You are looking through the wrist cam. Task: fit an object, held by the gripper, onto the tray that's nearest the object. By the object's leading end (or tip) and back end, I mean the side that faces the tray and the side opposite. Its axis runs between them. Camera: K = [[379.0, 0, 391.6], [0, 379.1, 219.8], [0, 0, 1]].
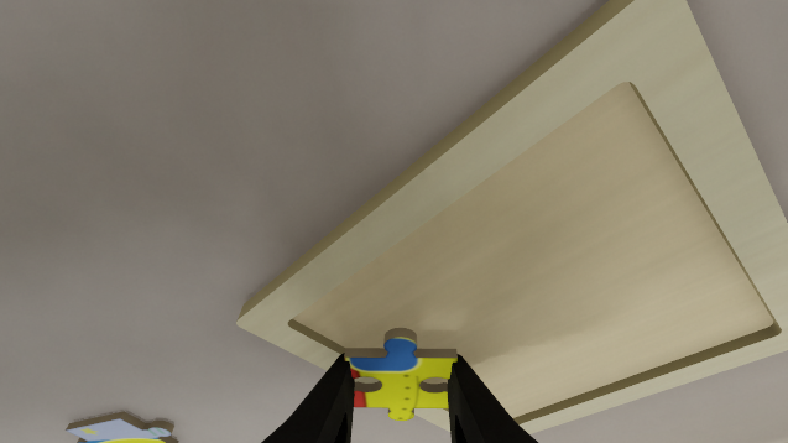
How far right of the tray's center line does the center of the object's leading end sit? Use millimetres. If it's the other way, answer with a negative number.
-35.9
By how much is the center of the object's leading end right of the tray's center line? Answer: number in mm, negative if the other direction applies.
-35.9
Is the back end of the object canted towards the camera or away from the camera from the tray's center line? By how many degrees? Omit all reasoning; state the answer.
away, 1°
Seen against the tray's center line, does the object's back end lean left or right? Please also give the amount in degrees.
0°
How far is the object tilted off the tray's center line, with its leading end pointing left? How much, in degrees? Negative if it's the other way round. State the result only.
0
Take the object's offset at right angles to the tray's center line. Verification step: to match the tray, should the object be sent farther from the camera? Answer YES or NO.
NO
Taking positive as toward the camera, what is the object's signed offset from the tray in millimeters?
-15.2 mm
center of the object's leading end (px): (400, 376)
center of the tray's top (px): (529, 320)
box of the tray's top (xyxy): [285, 68, 776, 427]
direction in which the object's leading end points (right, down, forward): [0.02, -0.64, 0.76]
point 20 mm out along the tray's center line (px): (553, 397)
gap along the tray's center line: 3.8 mm
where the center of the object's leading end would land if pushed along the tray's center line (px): (400, 363)
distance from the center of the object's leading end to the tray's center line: 38.9 mm
